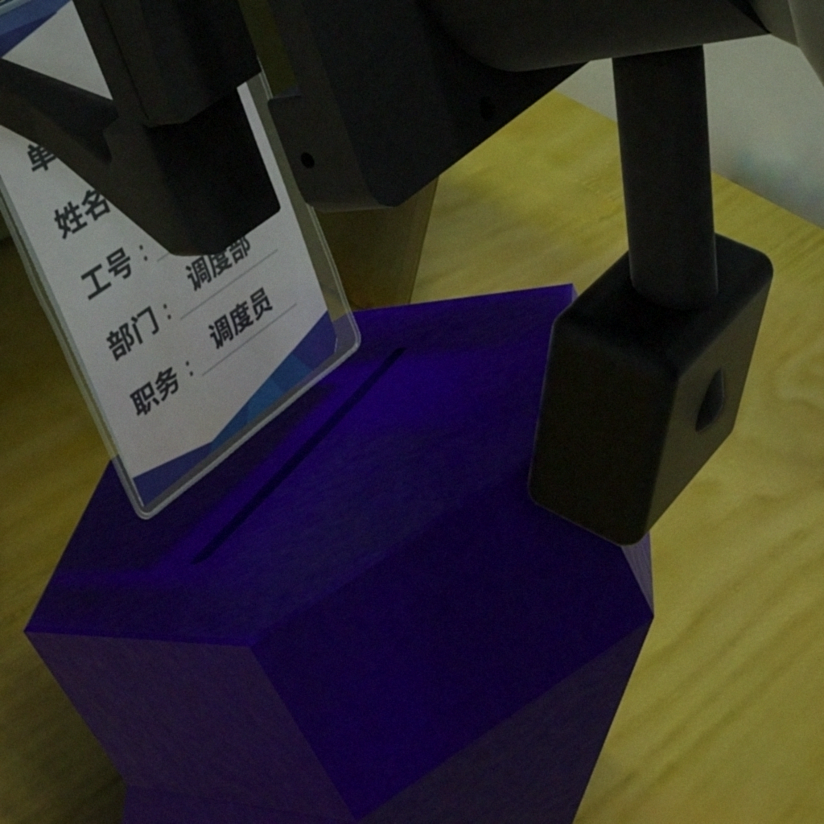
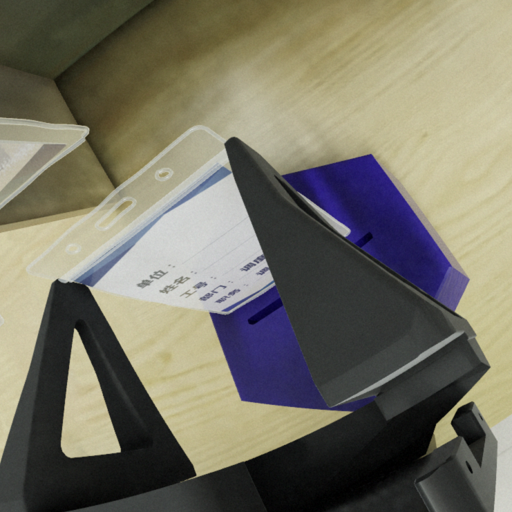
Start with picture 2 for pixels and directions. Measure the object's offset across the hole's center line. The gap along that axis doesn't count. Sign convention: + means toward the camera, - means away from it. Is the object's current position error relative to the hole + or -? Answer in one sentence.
The error is -.
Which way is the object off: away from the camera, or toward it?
away
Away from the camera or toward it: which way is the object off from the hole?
away
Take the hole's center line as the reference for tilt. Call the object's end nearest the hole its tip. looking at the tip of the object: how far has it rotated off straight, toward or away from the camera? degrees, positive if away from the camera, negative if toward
+7°
